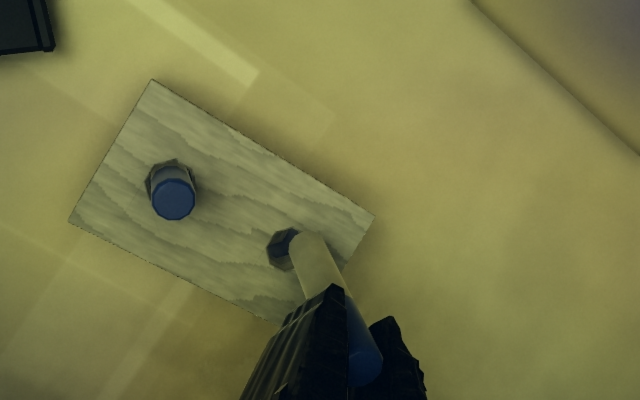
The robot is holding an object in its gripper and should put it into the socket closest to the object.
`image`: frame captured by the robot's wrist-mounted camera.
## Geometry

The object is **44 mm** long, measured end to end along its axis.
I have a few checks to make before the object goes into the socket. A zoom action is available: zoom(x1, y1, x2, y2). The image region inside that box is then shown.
zoom(250, 170, 390, 310)
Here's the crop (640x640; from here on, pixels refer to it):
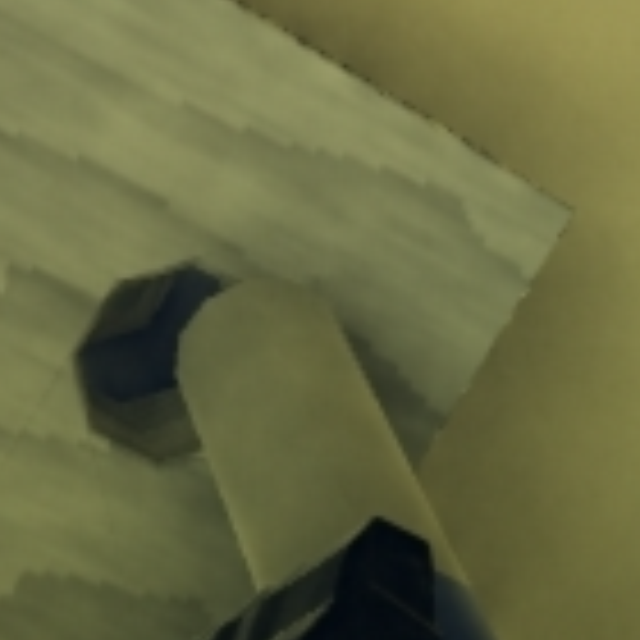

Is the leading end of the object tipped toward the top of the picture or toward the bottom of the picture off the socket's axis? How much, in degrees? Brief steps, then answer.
Leading end at (258, 351)
10 mm back along its center line: (302, 450)
If it were straight, that would be at (308, 408)
The difference has a component of 43.4 px toward the bottom of the picture
At about 19.59 px/mm, that's 43.4 / 19.59 = 2.2 mm
Its tail end leans asin(2.2 / 10) = 13° that way, so its leading end points toward the top of the picture
Answer: 13 deg up

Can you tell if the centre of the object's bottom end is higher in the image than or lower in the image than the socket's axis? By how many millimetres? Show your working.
Leading end at (258, 351), socket at (179, 366)
Gap along the axis ≈ 2.9 mm
Pushed straight in, it lands at (244, 336)
Its miss has a component of 25.1 px toward the top of the picture
Scale that way ≈ 18.14 px/mm
Offset = 25.1 / 18.14 = 1.4 mm
Answer: 1.4 mm higher

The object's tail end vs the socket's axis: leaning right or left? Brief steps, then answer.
Leading end at (258, 351)
10 mm back along its center line: (302, 450)
If it were straight, that would be at (308, 408)
The difference has a component of 5.5 px left
At about 19.86 px/mm, that's 5.5 / 19.86 = 0.3 mm
Its tail end leans asin(0.3 / 10) = 2° that way, so its leading end points right
Answer: Left

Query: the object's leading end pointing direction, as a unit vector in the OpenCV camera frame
[-0.23, -0.42, 0.88]

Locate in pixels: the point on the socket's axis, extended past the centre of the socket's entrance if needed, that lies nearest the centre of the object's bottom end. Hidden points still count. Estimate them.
(191, 382)

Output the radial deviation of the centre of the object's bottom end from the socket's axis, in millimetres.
3.8
